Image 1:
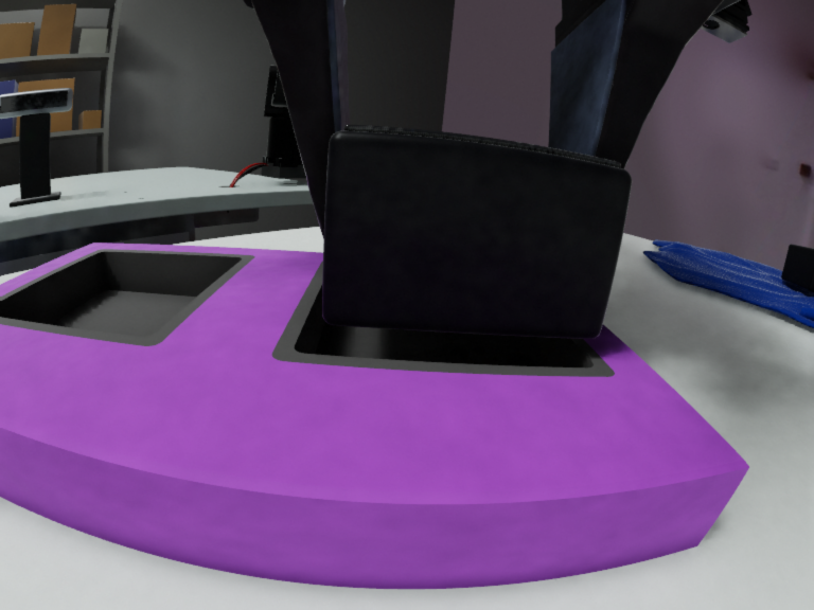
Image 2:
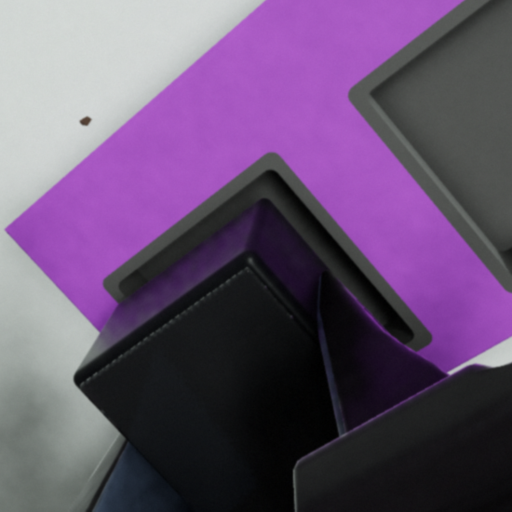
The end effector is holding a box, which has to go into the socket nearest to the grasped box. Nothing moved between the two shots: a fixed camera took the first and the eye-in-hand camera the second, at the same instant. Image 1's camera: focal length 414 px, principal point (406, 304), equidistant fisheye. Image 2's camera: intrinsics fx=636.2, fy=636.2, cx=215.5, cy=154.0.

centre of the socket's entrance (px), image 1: (436, 303)
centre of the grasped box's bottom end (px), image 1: (449, 288)
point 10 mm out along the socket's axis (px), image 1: (441, 258)
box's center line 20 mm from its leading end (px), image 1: (460, 195)
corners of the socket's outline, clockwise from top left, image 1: (332, 263), (513, 277), (597, 368), (291, 352)
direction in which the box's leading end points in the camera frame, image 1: [-0.09, 0.93, 0.35]
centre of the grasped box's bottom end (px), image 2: (256, 329)
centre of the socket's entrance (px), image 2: (261, 310)
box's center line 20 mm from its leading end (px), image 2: (244, 382)
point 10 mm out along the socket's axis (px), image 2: (256, 333)
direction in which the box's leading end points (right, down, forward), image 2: [0.17, -0.29, 0.94]
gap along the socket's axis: 3.0 mm
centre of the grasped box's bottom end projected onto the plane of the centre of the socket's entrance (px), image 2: (257, 322)
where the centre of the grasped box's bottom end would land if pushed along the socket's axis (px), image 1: (448, 301)

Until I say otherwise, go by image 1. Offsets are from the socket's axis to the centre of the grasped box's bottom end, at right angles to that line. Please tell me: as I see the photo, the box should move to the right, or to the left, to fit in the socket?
To the left

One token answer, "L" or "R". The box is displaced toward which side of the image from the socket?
R

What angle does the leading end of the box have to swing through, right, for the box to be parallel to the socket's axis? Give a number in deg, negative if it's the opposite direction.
-1

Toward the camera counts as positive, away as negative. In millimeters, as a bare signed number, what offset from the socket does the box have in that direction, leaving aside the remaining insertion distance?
-2.5

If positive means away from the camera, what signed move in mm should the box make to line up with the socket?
-2.5 mm

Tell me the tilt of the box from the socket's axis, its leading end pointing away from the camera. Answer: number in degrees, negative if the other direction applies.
0

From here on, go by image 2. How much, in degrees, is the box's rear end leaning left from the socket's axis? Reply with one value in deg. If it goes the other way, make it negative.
0

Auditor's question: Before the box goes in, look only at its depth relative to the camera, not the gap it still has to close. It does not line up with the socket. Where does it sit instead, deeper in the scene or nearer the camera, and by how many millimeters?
Deeper in the scene, 3.5 mm

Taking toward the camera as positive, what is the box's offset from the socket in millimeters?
-3.5 mm
